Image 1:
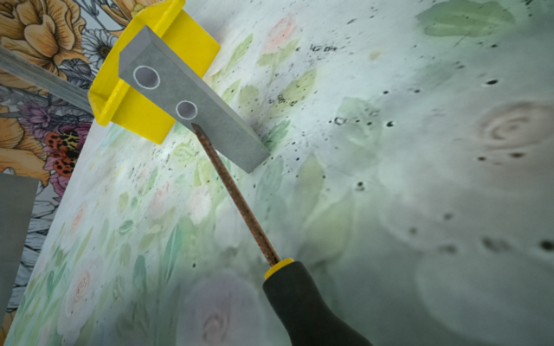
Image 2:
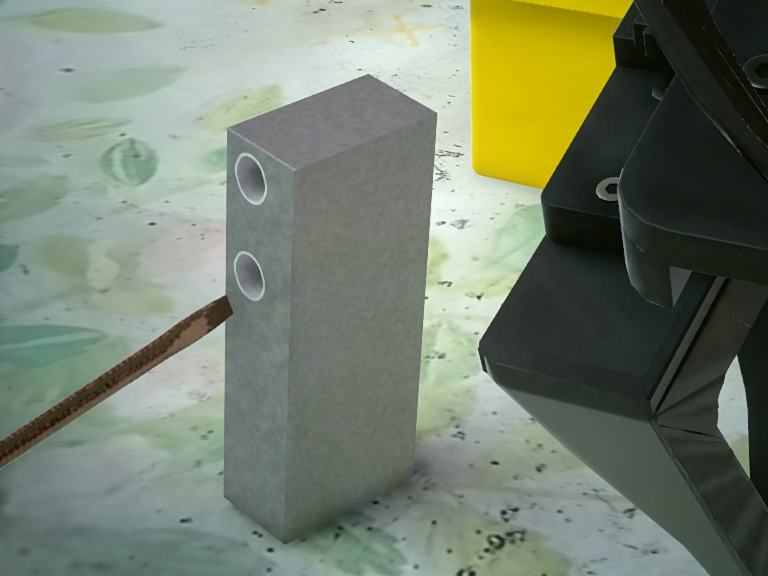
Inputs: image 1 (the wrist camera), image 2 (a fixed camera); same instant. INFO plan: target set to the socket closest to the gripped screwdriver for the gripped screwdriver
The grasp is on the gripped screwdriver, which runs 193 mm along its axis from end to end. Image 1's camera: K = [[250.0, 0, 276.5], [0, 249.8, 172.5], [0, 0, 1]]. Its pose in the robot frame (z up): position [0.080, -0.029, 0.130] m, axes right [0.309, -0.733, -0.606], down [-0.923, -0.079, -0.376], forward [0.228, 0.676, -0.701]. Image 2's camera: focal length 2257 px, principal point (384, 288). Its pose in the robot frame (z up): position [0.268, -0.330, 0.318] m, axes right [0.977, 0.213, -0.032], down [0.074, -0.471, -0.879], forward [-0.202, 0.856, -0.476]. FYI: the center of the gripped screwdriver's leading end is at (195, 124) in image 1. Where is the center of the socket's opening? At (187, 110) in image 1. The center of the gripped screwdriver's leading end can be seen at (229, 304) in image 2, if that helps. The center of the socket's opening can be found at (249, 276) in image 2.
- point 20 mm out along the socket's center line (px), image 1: (193, 126)
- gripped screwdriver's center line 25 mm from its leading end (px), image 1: (210, 150)
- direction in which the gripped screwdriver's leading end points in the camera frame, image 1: [-0.51, -0.69, 0.51]
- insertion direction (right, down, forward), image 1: [-0.42, -0.60, 0.68]
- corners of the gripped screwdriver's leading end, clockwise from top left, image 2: (224, 294), (227, 295), (234, 314), (231, 313)
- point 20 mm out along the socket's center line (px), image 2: (180, 305)
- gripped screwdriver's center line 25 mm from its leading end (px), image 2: (145, 359)
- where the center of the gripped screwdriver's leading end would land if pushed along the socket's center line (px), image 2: (241, 298)
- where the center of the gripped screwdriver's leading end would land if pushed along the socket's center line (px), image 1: (193, 121)
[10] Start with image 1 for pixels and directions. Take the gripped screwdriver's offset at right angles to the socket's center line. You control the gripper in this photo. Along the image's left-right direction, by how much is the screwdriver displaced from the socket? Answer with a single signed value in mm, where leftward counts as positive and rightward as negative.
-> -1.3 mm
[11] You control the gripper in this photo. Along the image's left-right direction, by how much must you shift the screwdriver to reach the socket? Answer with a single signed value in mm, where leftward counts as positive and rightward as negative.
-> +1.3 mm
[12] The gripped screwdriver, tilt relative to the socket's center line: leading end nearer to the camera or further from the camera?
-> nearer
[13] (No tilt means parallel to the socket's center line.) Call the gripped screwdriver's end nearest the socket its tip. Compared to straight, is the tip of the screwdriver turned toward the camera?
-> Yes
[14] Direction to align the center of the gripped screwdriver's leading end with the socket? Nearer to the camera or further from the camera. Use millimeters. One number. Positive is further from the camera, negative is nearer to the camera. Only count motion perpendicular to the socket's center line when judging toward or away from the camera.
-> -8.2
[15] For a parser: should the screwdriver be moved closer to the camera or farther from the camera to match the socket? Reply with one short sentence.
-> It should be moved closer to the camera.
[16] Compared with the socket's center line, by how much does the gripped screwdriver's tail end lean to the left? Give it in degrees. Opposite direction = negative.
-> -5
